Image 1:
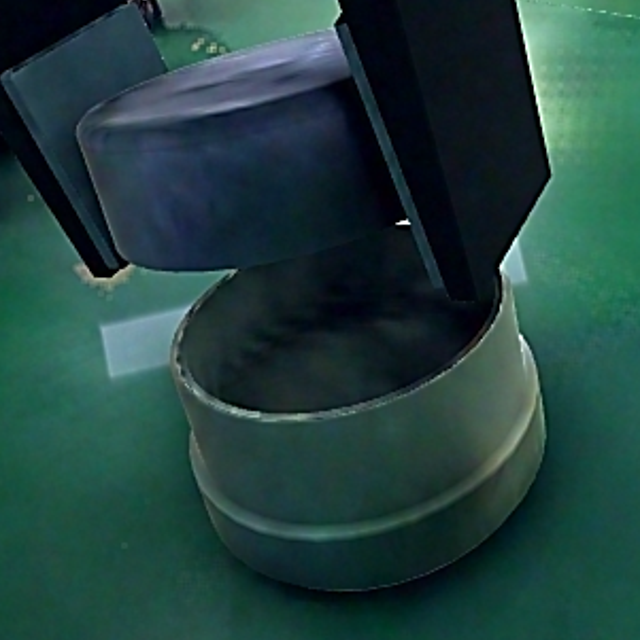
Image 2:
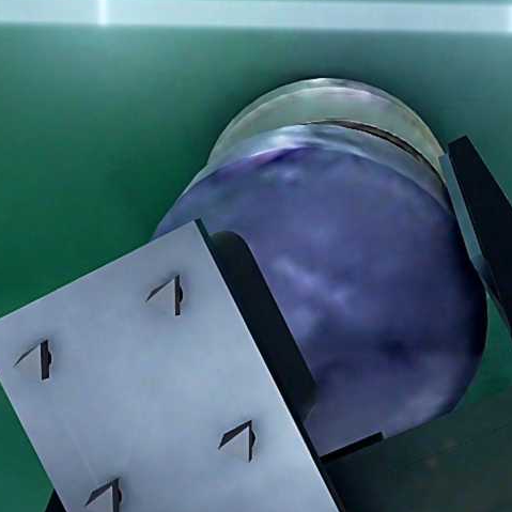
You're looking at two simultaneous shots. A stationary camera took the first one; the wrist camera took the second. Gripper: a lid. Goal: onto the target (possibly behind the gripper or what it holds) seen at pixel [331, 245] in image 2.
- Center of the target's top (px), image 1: [340, 305]
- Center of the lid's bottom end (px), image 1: [306, 182]
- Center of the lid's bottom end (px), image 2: [317, 281]
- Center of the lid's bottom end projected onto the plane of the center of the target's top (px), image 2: [314, 241]

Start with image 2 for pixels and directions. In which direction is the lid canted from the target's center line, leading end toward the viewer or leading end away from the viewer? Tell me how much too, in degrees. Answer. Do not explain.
Away, 2 degrees

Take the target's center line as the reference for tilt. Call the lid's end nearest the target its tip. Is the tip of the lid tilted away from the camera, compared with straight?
Yes
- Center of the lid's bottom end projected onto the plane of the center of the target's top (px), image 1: [335, 294]
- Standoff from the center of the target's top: 21.9 mm

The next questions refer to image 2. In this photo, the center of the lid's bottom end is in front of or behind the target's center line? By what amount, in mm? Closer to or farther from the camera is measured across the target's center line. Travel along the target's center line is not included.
In front, 1.4 mm

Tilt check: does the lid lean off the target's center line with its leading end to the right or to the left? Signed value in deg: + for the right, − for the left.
+6

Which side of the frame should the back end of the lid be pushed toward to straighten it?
Right
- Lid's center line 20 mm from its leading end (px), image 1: [273, 66]
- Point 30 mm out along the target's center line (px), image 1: [299, 146]
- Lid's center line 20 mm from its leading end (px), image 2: [308, 324]

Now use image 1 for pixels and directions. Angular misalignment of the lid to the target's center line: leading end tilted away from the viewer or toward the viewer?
Toward

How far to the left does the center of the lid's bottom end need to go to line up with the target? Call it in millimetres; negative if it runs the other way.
-0.4

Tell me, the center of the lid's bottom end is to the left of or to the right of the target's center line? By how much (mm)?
Left, 0.4 mm
